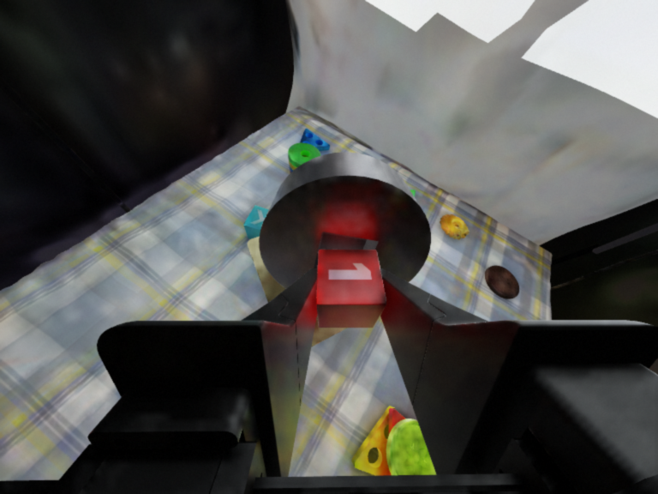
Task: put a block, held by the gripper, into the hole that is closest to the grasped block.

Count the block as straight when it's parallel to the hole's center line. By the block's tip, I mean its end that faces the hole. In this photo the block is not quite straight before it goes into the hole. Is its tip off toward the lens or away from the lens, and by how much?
Toward the lens, 11°
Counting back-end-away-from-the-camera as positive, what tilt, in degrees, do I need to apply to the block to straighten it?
-11 degrees
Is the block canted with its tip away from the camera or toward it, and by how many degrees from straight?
Tip toward the camera, 11°
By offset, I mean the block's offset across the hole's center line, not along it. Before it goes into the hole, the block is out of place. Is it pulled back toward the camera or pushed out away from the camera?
Pushed out
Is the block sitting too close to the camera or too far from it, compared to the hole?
Too far
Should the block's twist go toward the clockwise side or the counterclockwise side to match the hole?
clockwise
